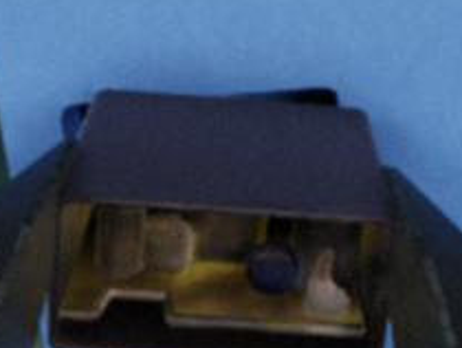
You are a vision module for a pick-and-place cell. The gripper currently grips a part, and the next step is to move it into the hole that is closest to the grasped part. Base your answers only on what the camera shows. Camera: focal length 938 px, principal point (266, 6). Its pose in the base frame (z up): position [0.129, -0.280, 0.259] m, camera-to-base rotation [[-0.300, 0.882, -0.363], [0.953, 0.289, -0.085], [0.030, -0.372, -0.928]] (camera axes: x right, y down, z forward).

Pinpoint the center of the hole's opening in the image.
(205, 163)

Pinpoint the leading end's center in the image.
(227, 161)

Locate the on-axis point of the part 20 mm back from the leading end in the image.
(224, 216)

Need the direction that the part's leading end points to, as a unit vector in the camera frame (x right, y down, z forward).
[-0.02, -0.29, 0.96]

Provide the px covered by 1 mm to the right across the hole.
5.4

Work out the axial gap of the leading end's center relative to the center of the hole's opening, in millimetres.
2.7

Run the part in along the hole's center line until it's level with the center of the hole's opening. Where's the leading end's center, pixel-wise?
(227, 153)

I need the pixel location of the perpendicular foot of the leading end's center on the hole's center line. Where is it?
(204, 170)

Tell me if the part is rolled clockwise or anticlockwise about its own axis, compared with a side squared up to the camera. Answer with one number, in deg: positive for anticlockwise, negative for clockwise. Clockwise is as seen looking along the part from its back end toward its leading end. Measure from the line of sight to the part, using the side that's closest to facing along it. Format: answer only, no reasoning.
-2

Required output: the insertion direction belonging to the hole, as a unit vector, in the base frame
[-0.65, -0.18, -0.74]

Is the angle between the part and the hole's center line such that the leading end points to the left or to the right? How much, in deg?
1° left

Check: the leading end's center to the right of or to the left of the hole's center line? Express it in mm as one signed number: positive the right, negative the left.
3.9

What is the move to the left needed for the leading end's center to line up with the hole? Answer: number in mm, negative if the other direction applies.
3.9

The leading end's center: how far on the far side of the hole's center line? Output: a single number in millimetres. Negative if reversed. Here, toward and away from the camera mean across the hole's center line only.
-2.4

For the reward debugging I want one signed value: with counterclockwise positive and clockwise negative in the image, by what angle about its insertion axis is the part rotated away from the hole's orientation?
-10°

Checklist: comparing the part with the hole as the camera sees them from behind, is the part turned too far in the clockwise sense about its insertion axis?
Yes

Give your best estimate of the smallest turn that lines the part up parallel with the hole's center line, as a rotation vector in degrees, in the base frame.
[0, 4, -1]

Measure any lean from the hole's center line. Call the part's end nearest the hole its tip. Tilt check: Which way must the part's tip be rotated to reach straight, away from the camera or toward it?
The tip must be rotated 4° toward the camera.

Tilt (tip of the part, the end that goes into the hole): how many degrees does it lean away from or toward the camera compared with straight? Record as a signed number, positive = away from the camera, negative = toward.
4°

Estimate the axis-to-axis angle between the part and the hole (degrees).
4
